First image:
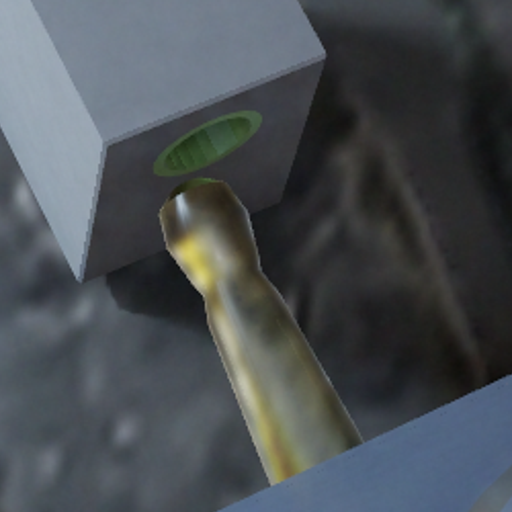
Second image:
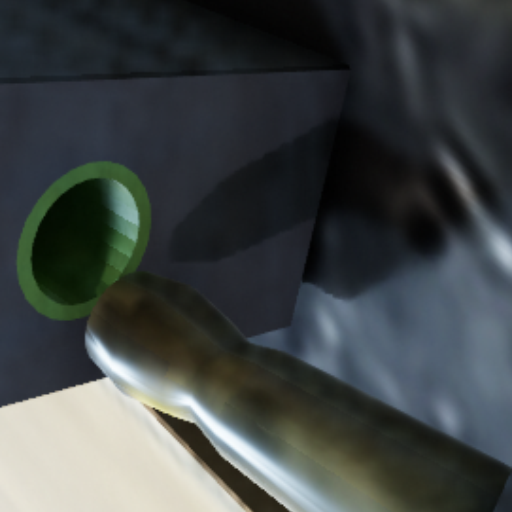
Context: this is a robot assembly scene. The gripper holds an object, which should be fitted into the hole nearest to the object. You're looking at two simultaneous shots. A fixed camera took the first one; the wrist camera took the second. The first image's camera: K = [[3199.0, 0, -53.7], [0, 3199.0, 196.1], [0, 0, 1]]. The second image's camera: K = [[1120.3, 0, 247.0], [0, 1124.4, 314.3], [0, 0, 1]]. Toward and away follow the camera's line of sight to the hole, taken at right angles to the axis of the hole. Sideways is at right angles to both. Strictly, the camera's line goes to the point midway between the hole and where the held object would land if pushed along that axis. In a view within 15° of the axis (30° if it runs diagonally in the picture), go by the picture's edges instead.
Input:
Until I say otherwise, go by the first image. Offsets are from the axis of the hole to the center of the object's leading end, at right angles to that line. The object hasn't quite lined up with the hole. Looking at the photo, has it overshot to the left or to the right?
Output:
It has overshot to the left.
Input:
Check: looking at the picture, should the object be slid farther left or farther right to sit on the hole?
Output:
Farther right
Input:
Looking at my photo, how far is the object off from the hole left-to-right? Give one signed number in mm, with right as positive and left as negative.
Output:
-5 mm
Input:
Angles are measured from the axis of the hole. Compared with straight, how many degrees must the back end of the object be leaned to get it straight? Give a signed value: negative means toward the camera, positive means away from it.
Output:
-3°
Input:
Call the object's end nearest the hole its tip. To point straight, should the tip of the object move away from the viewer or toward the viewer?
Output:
away
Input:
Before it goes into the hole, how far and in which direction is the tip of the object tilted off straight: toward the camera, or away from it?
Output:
3° toward the camera
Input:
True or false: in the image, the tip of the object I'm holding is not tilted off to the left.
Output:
True
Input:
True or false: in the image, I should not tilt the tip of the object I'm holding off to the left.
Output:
False
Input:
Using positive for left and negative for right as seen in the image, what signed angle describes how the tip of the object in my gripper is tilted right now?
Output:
-3°
